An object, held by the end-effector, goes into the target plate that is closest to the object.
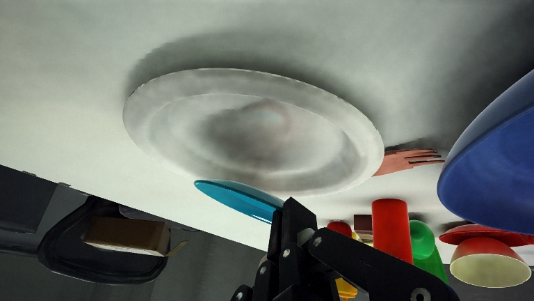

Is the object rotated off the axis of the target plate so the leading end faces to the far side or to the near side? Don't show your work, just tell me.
near side
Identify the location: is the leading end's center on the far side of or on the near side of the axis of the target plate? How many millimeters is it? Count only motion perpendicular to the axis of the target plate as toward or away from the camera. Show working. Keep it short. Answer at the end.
Leading end at [259, 198], target plate at [251, 159]
Gap along the axis ≈ 21.4 mm
Pushed straight in, it lands at [263, 172]
Its miss has a component of 10.2 px to the far side
Scale that way ≈ 0.52 px/mm
Offset = 10.2 / 0.52 = 19.6 mm
Answer: far side, 19.6 mm
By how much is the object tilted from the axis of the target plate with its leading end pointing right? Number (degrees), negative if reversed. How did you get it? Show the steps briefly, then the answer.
Leading end at [259, 198]
10 mm back along its center line: [254, 210]
If it were straight, that would be at [257, 211]
The difference has a component of 3.2 px left
At about 1.35 px/mm, that's 3.2 / 1.35 = 2.4 mm
Its back end leans asin(2.4 / 10) = 14° that way, so its leading end points right
Answer: 14
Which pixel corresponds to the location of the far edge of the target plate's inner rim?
[248, 191]
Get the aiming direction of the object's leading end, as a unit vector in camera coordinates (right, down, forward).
[0.37, -0.87, 0.34]
